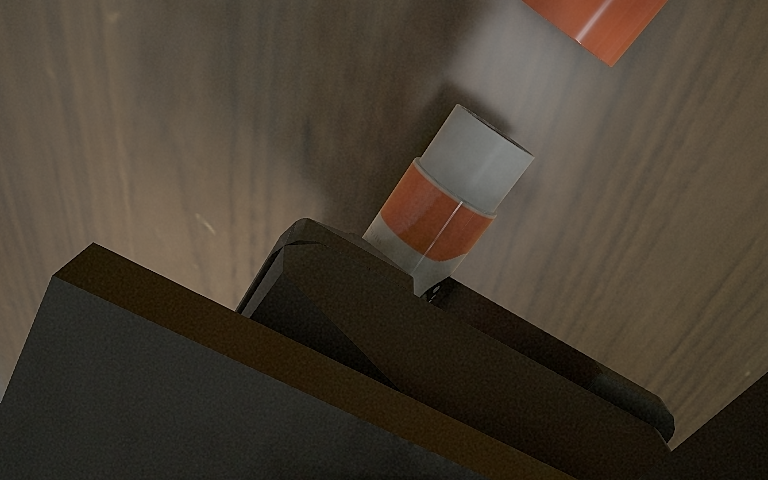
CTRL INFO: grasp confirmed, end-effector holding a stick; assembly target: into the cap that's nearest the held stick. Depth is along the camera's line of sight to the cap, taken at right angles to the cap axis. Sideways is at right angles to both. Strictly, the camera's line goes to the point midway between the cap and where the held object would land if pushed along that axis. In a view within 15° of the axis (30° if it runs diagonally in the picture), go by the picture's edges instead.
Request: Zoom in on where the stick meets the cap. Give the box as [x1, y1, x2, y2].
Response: [320, 0, 750, 430]
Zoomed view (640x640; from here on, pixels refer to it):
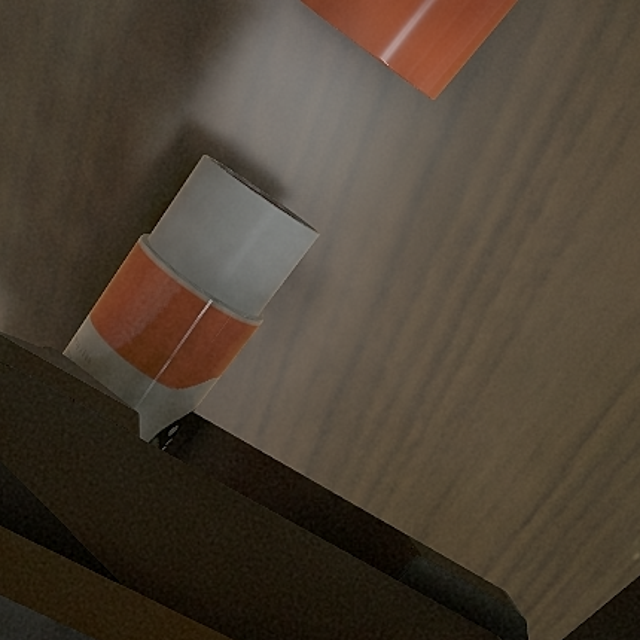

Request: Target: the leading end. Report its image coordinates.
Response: (262, 193)

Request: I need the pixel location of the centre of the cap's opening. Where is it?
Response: (364, 48)

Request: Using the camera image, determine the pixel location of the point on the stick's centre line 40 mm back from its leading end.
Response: (134, 371)

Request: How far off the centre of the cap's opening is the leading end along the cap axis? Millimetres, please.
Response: 26.8 mm

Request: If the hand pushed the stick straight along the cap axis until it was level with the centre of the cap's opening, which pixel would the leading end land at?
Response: (371, 53)

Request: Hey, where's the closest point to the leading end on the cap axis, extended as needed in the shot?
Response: (256, 186)

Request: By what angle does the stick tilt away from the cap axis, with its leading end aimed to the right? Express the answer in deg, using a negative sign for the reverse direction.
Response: -3

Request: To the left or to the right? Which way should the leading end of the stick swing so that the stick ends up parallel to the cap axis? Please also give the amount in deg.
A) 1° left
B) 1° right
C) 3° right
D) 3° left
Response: C

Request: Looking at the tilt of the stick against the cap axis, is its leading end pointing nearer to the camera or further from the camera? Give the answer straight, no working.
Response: further
